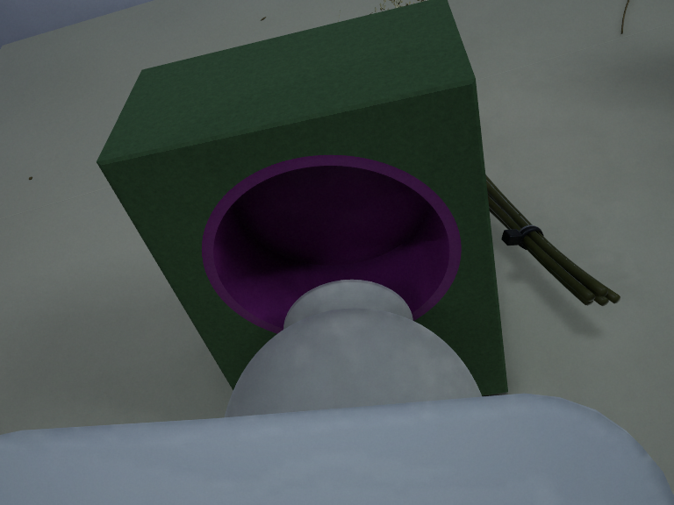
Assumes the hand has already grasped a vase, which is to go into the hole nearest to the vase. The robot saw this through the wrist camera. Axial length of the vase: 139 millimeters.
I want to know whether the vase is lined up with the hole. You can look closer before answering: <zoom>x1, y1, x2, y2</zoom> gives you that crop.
<zoom>120, 105, 520, 505</zoom>
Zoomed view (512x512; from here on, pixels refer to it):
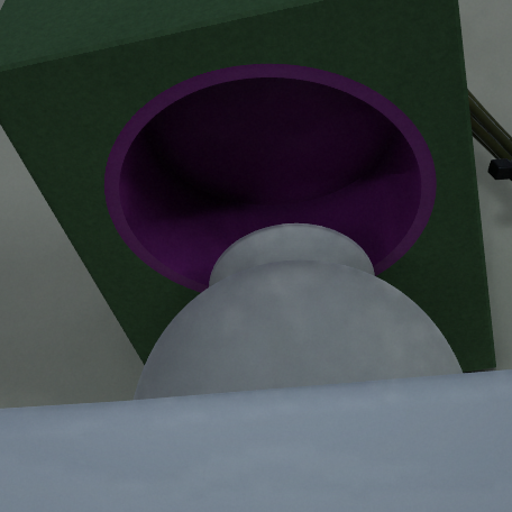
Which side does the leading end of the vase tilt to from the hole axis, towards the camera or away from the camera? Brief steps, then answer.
If it were straight, the vase would be seen about 49° from end-on
It's seen about 43° from end-on
Its rear end leans 49 - 43 = 6° towards the camera, so its leading end points away from the camera
Final answer: Away
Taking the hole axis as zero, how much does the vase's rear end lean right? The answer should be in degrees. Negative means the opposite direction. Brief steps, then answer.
Leading end at x=292, y=287
30 mm back along its center line: x=296, y=370
If it were straight, that would be at x=294, y=378
The difference has a component of 2.6 px right
At about 4.03 px/mm, that's 2.6 / 4.03 = 0.6 mm
Its rear end leans asin(0.6 / 30) = 1° that way, so its leading end points left
Final answer: 1
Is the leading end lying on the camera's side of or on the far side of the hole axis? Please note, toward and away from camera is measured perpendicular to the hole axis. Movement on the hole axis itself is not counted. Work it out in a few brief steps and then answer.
Leading end at x=292, y=287, hole at x=270, y=200
Gap along the axis ≈ 5.0 mm
Pushed straight in, it lands at x=291, y=273
Its miss has a component of 73.2 px away from the camera
Scale that way ≈ 2.59 px/mm
Offset = 73.2 / 2.59 = 28.3 mm
Final answer: Far side
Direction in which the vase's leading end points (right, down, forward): [-0.03, -0.59, 0.81]
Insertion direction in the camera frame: [0.00, -0.67, 0.74]
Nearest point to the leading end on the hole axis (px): x=270, y=213
